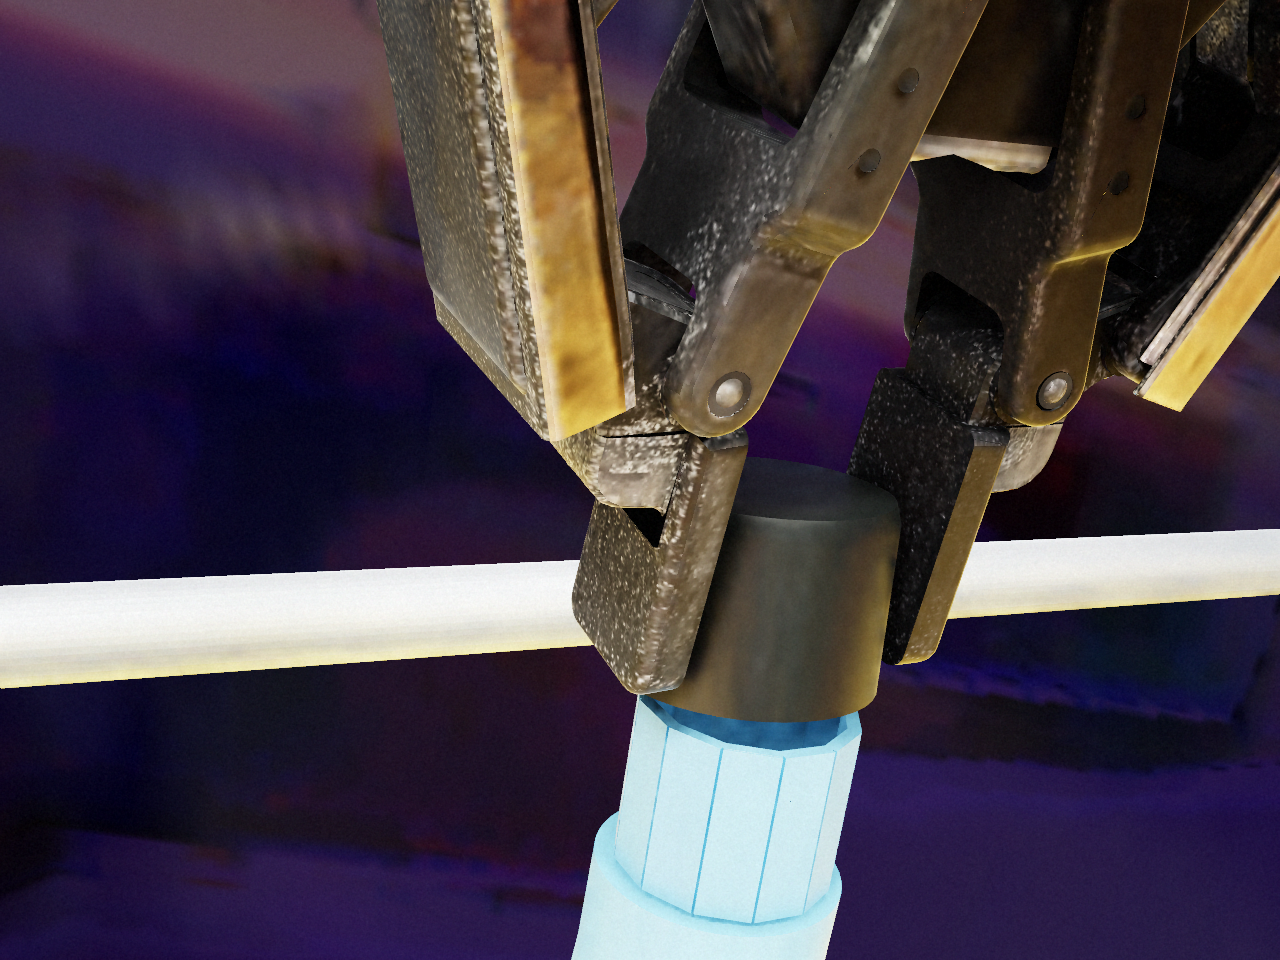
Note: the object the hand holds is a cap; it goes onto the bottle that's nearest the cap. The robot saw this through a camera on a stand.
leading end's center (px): (743, 673)
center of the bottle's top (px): (749, 701)
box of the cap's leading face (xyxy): [611, 630, 876, 723]
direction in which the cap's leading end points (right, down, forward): [-0.09, 0.97, 0.22]
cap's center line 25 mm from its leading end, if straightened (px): (774, 505)
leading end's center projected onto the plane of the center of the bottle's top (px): (739, 696)
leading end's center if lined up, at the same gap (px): (754, 677)

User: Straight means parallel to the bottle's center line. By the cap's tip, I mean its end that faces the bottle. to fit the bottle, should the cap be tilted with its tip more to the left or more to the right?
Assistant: left

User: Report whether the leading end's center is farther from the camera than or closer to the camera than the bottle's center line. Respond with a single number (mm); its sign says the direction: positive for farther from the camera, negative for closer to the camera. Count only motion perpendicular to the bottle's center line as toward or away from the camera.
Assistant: 1

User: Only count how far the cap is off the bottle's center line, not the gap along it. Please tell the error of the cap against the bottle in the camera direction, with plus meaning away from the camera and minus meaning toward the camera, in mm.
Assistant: +1 mm

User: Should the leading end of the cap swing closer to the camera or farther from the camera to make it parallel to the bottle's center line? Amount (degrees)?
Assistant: farther, 5 degrees

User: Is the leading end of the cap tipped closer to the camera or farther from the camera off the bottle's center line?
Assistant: closer
